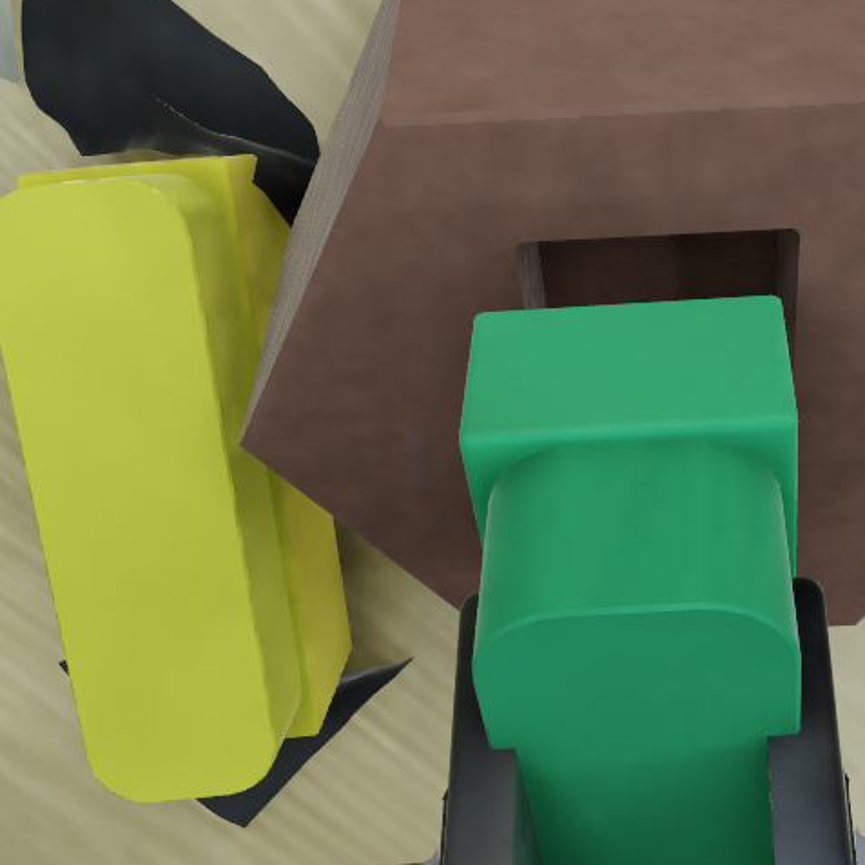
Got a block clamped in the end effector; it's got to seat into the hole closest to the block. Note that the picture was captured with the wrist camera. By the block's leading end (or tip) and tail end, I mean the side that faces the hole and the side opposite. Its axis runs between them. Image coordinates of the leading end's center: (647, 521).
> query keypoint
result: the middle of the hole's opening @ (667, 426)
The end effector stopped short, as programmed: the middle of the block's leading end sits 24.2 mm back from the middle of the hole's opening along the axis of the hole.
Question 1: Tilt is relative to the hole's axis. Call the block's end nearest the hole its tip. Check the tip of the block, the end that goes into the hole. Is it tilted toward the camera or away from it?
Away from it
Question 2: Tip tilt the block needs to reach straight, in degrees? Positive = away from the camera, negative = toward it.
-5°
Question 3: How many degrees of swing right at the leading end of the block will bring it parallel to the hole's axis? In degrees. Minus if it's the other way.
-1
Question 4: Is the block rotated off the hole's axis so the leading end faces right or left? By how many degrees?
1° right
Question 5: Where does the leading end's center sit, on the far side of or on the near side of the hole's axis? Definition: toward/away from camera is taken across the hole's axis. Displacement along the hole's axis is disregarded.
Near side
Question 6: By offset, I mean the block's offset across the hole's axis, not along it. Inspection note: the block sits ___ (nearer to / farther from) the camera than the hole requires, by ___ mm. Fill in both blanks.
Nearer to, 9.8 mm
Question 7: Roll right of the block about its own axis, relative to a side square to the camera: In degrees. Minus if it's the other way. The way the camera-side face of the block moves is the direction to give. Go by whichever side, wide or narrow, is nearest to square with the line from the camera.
-3
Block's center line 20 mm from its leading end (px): (650, 656)
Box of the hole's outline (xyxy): [513, 227, 800, 578]
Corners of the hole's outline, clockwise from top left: (513, 242), (800, 227), (784, 567), (566, 578)
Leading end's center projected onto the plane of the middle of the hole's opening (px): (642, 375)
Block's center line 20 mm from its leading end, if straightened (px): (652, 666)
